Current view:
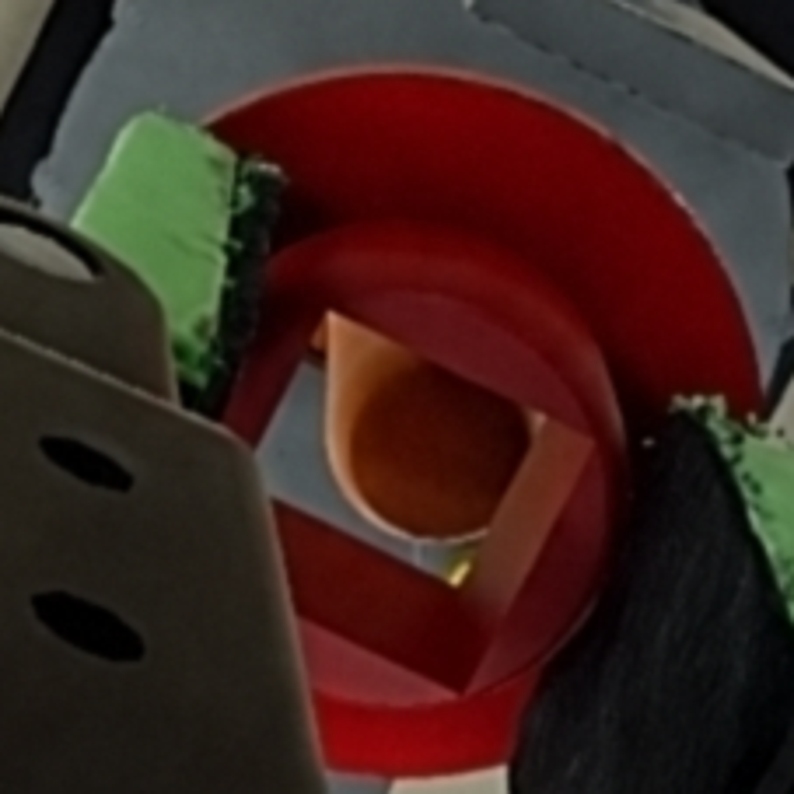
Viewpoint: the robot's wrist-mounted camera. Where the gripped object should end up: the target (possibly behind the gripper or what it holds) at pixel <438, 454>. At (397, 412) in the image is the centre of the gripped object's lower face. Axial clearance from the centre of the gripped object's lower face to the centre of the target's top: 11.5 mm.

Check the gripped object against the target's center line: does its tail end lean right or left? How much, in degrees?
left, 1.7°
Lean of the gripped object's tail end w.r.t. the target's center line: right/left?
left
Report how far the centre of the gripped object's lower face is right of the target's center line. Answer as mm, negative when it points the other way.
-2
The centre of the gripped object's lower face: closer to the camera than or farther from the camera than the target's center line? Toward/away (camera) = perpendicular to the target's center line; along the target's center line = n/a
closer
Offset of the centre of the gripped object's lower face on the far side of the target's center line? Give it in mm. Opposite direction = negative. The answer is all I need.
-6
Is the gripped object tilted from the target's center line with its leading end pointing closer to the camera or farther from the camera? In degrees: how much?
closer, 0.7°
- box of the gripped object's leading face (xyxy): [49, 65, 753, 749]
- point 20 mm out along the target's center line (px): (453, 563)
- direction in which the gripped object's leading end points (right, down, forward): [0.06, -0.12, 0.99]
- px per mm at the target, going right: 16.3
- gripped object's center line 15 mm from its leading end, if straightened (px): (404, 494)
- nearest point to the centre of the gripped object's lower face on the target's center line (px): (446, 513)
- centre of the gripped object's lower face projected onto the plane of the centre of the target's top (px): (393, 361)
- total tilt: 1.9°
